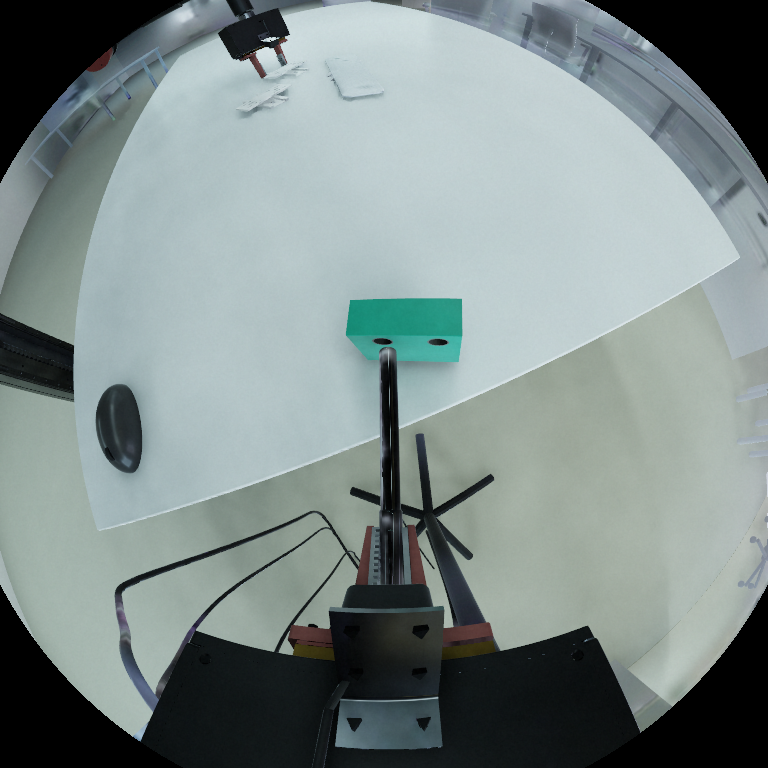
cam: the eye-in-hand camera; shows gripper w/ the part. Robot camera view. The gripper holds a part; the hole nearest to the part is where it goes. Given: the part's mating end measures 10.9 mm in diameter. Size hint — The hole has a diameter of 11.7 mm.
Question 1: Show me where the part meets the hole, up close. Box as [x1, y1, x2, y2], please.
[320, 320, 420, 420]
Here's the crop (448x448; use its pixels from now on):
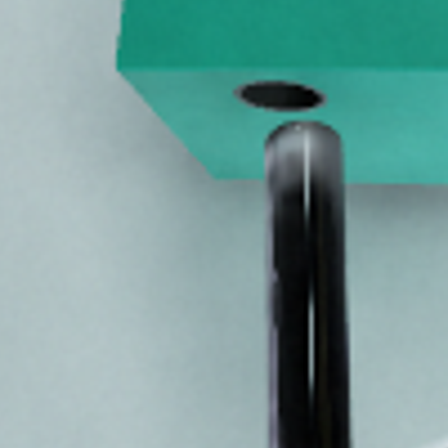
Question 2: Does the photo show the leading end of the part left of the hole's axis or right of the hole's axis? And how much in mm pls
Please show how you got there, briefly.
Leading end at (303, 132), hole at (280, 96)
Gap along the axis ≈ 6.4 mm
Pushed straight in, it lands at (306, 90)
Its miss has a component of 25.3 px right
Scale that way ≈ 7.02 px/mm
Offset = 25.3 / 7.02 = 3.6 mm
Final answer: 3.6 mm right
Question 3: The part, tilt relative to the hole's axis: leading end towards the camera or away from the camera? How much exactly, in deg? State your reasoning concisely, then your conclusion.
If it were straight, the part would be seen about 72° from end-on
It's seen about 63° from end-on
Its rear end leans 72 - 63 = 9° towards the camera, so its leading end points away from the camera
Final answer: 9 deg away
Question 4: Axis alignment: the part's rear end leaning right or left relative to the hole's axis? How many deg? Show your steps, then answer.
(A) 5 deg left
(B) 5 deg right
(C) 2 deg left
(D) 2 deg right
Leading end at (303, 132)
30 mm back along its center line: (307, 336)
If it were straight, that would be at (286, 344)
The difference has a component of 19.2 px right
At about 7.51 px/mm, that's 19.2 / 7.51 = 2.6 mm
Its rear end leans asin(2.6 / 30) = 5° that way, so its leading end points left
Final answer: B
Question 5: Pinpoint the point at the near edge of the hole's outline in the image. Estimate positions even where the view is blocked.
(281, 82)
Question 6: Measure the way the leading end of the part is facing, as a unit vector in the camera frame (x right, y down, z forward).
[-0.01, -0.94, 0.35]
